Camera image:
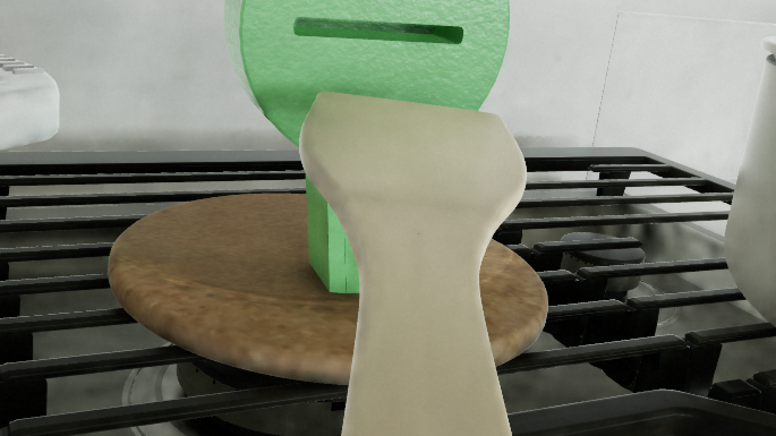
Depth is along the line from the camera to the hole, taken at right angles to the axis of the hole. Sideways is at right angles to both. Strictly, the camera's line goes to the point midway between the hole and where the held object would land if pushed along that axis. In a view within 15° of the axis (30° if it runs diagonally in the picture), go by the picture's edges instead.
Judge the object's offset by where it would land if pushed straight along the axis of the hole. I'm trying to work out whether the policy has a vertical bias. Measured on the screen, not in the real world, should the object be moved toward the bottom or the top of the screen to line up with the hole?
Top

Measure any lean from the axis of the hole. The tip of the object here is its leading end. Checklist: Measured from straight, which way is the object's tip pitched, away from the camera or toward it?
The tip is pitched 17.4° away from the camera.

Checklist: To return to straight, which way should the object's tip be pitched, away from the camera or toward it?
The tip should be pitched 17.4° toward the camera.

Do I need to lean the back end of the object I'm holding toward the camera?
No.

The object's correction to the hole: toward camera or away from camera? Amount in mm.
Toward camera, 7.7 mm.

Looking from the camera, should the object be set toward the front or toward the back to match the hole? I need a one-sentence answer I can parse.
It should be set toward the front.

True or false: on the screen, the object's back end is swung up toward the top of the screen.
False

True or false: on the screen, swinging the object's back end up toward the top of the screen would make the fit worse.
False

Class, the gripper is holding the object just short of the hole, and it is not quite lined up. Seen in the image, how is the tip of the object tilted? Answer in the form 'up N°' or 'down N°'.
up 10.7°
